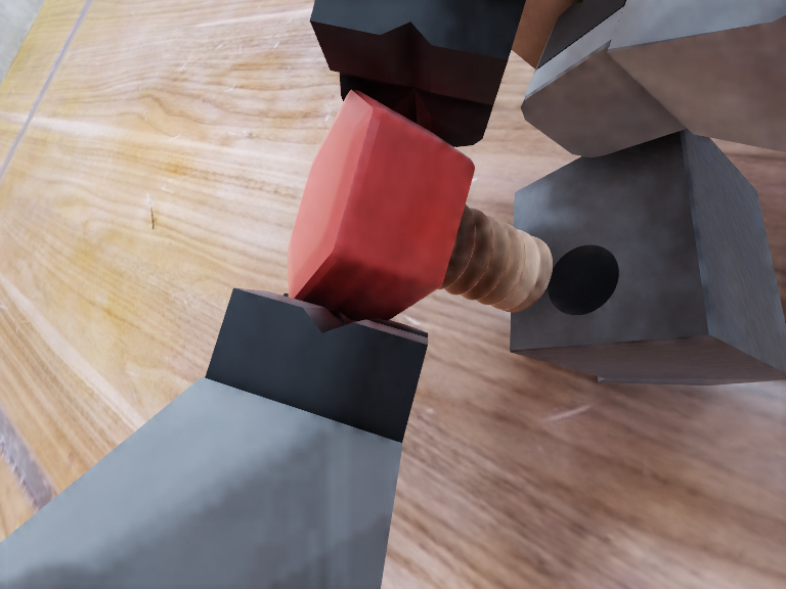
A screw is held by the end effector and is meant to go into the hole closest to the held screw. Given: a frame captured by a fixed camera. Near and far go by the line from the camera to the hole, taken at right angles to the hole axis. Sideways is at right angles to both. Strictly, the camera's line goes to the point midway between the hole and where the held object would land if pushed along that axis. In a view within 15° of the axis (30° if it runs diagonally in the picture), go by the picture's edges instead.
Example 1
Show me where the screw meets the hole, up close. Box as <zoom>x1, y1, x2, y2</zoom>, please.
<zoom>280, 10, 730, 460</zoom>
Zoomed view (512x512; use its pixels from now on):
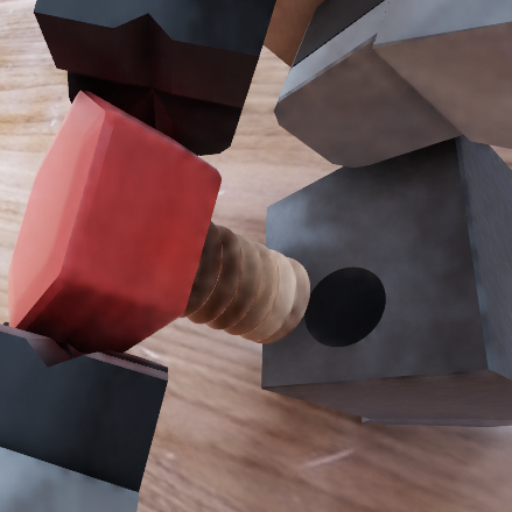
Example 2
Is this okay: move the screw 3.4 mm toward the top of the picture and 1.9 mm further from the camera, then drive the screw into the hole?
Yes. It's already straight, so go ahead.
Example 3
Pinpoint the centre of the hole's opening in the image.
(341, 306)
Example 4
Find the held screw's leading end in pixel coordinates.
(275, 302)
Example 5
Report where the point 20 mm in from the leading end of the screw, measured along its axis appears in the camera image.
(155, 255)
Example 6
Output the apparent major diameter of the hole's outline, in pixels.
88 px
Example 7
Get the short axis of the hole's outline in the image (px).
72 px
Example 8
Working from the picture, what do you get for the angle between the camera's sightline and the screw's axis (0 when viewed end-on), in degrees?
45°
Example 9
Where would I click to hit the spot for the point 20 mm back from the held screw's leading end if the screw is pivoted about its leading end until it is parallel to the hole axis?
(158, 251)
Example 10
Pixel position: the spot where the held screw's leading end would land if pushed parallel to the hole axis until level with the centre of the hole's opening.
(340, 330)
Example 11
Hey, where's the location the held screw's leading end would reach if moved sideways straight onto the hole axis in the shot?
(278, 276)
